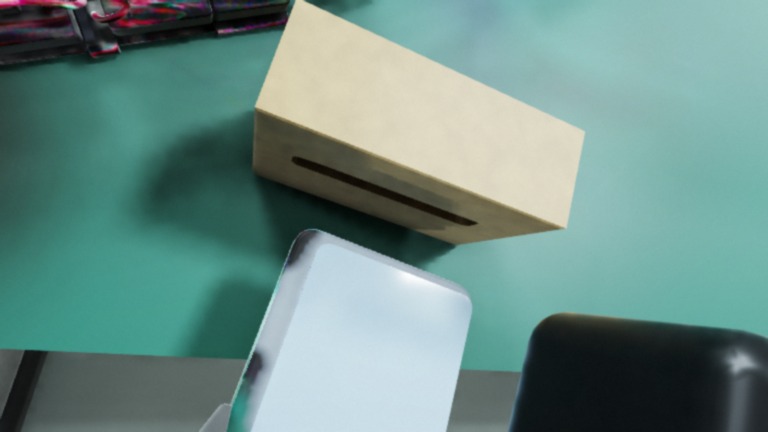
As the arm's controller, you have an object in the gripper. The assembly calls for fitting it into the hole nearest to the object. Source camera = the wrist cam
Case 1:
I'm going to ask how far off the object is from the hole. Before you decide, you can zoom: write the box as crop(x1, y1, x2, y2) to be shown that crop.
crop(130, 42, 520, 432)
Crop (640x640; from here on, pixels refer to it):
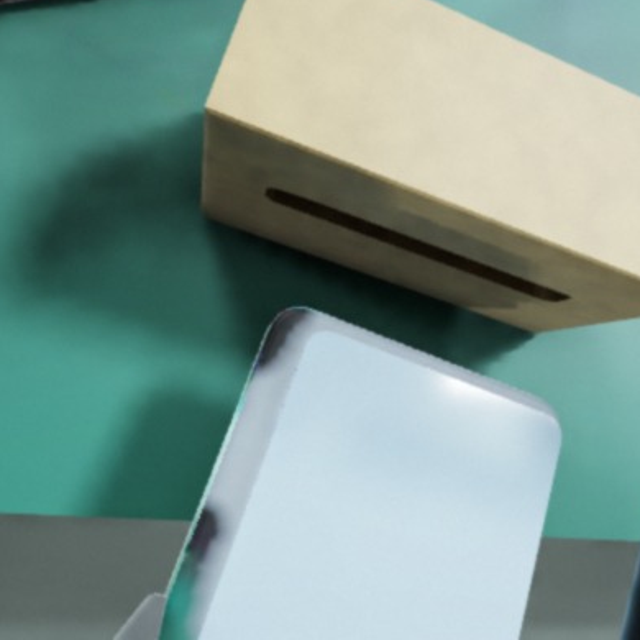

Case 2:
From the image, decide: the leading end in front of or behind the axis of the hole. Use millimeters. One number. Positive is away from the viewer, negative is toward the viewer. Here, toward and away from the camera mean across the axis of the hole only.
2.2

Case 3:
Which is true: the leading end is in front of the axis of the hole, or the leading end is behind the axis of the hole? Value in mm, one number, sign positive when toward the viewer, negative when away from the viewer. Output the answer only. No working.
-2.2

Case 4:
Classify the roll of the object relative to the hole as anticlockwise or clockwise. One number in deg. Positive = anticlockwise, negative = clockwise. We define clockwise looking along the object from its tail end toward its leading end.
0

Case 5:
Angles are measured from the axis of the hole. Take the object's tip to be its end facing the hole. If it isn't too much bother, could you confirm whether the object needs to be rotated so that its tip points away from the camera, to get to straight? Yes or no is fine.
No

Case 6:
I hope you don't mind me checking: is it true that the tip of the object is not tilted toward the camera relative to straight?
Yes
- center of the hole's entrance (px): (422, 248)
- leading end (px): (427, 356)
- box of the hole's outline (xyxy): [264, 188, 566, 301]
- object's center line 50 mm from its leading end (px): (365, 565)
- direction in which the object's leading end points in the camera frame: [0.28, -0.89, 0.35]
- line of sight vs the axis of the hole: 74°

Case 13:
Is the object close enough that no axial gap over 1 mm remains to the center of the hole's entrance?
no
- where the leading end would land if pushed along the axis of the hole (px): (454, 260)
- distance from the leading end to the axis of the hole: 8.9 mm
